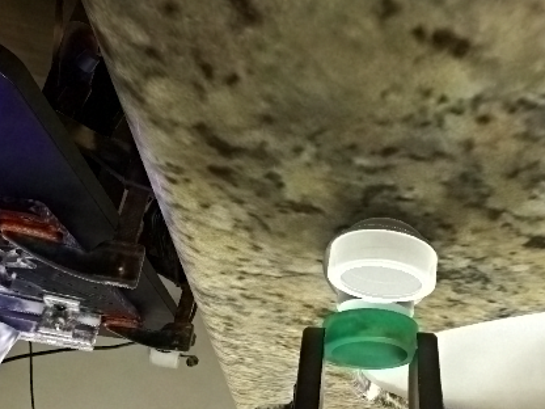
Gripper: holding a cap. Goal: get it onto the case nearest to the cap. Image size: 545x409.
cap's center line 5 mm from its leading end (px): [370, 342]
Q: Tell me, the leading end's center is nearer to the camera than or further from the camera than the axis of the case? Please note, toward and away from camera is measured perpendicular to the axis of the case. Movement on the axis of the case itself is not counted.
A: nearer
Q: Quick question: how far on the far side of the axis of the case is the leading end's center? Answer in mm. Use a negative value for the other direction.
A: -12.4
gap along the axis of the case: 9.9 mm
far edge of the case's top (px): [373, 323]
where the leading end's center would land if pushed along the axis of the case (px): [373, 299]
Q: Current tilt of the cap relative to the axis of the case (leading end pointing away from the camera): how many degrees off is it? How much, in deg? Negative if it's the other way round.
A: +5.9
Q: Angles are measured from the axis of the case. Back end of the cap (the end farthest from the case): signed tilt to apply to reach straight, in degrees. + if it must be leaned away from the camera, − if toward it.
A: 5.9°
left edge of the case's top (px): [335, 307]
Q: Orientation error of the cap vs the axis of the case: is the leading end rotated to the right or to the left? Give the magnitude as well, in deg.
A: 4.2° left
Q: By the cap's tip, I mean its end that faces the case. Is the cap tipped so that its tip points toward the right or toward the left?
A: Its tip points toward the left.
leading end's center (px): [370, 328]
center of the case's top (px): [374, 311]
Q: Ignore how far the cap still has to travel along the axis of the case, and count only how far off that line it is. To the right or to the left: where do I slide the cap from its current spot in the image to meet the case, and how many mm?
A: To the right, 0.8 mm
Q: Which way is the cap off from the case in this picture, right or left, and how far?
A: Left, 0.8 mm
